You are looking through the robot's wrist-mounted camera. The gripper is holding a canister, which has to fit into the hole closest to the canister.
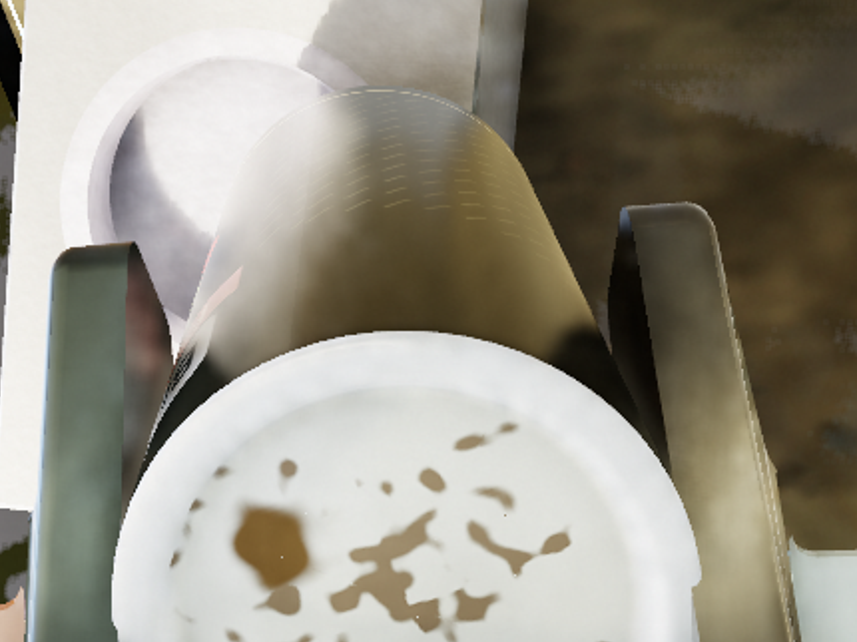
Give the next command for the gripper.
Tilt the canister's rear end 4° to the left and 8° toward the top of the picture, pivoting on its leading end. Move the canister 19.5 mm to the left and 2.7 mm toward the top of the picture. Then push it straight in.
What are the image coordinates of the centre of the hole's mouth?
(237, 207)
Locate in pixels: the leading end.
(381, 239)
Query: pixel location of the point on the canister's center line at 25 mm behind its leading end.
(382, 302)
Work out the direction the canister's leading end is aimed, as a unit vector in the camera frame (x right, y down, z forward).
[0.01, -0.23, 0.97]
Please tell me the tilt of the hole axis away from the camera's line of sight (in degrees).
11
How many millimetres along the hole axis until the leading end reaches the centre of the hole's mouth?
Unclear when looking along the axis: probably 6 to 27 mm. A look from the side would settle it.
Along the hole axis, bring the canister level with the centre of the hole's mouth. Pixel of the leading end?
(385, 229)
